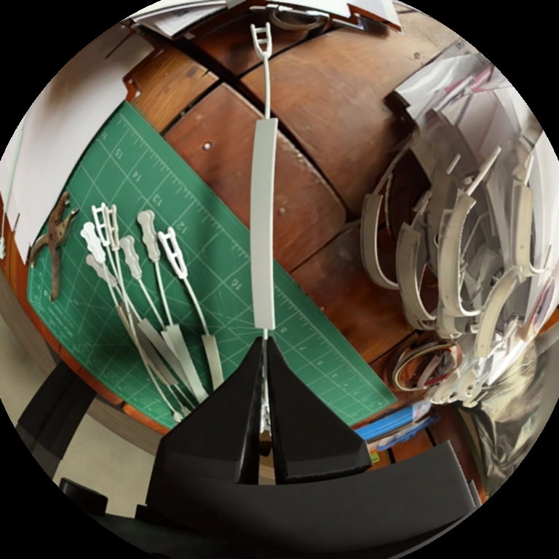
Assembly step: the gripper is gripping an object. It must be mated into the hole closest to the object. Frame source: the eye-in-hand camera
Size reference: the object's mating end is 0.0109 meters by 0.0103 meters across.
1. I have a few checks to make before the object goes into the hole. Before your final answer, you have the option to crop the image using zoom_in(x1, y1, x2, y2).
zoom_in(240, 390, 340, 490)
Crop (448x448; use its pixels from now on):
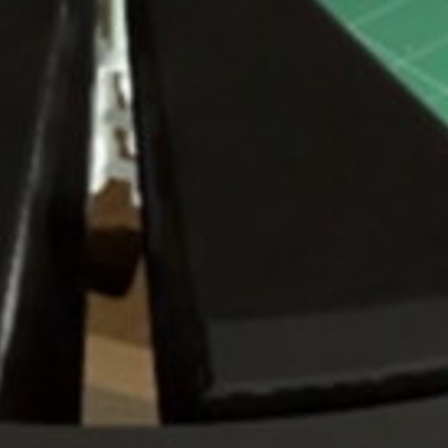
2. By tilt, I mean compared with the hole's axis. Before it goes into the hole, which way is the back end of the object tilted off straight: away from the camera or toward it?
The back end is tilted 12° away from the camera.
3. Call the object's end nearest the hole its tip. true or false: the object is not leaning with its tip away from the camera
true
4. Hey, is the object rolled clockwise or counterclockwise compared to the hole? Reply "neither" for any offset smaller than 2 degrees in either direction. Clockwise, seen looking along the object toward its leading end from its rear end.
clockwise
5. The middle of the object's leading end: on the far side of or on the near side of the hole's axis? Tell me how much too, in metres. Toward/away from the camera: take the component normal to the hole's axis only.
0.0054 m to the far side
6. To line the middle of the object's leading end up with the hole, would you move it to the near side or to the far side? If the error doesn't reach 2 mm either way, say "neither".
near side
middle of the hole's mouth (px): [100, 256]
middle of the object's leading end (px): [126, 185]
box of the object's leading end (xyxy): [84, 158, 168, 214]
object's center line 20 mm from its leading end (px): [118, 106]
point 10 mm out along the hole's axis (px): [95, 236]
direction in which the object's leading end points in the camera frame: [0.03, 0.98, 0.22]
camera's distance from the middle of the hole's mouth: 16.8 cm
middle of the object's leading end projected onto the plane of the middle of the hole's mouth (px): [132, 223]
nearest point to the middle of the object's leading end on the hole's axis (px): [91, 221]
